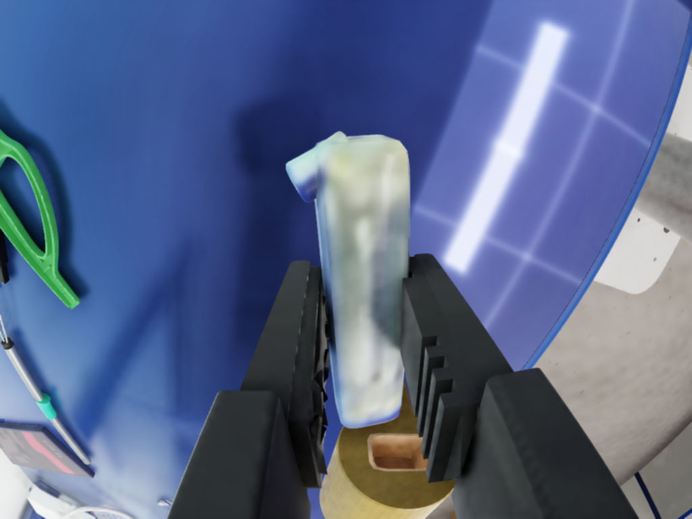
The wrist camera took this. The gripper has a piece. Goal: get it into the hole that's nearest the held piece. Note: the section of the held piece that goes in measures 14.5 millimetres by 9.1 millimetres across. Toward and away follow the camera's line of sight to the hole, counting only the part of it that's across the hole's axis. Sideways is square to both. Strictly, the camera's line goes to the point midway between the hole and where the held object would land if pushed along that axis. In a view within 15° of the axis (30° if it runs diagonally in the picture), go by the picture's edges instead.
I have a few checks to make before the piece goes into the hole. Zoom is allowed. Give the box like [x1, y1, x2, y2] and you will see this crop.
[250, 199, 570, 519]
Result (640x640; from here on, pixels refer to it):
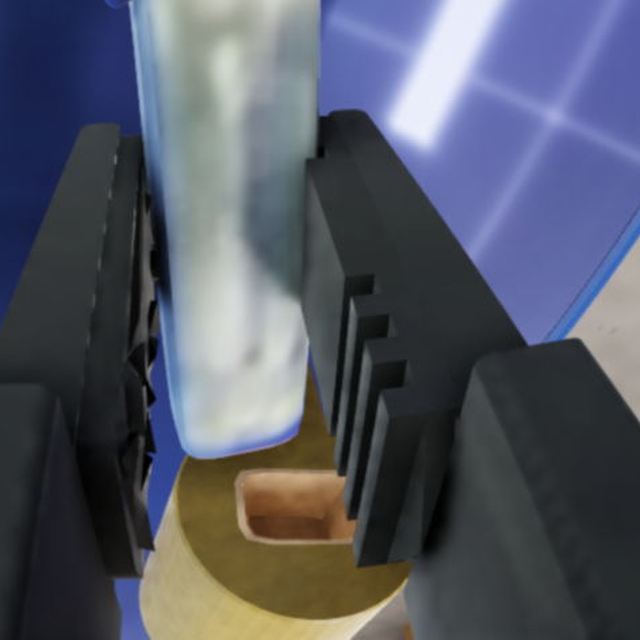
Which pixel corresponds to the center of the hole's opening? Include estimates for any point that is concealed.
[304, 505]
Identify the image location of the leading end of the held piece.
[237, 432]
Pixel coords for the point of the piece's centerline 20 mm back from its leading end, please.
[232, 308]
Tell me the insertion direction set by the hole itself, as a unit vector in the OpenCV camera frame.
[-0.19, 0.86, 0.47]
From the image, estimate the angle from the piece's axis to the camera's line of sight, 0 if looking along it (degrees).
39
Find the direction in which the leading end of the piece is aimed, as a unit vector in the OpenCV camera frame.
[0.06, 0.90, 0.44]
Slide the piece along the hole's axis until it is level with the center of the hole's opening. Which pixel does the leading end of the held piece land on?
[220, 471]
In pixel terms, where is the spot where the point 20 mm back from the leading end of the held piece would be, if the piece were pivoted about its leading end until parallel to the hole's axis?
[283, 315]
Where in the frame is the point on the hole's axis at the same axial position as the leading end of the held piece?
[326, 468]
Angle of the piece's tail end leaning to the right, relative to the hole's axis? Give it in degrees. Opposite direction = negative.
-14
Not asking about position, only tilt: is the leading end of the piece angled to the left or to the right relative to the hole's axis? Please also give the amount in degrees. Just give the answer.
14° right
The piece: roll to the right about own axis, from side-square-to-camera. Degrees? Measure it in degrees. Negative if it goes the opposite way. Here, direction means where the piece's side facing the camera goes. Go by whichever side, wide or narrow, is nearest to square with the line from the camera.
12
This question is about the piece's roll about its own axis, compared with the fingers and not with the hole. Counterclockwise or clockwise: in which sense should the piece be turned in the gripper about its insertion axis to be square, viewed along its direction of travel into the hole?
Clockwise
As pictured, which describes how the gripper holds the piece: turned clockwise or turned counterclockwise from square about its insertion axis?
It's held turned counterclockwise from square.
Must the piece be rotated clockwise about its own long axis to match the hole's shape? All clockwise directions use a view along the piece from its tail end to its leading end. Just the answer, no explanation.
Yes
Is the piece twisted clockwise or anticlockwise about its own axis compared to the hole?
Anticlockwise
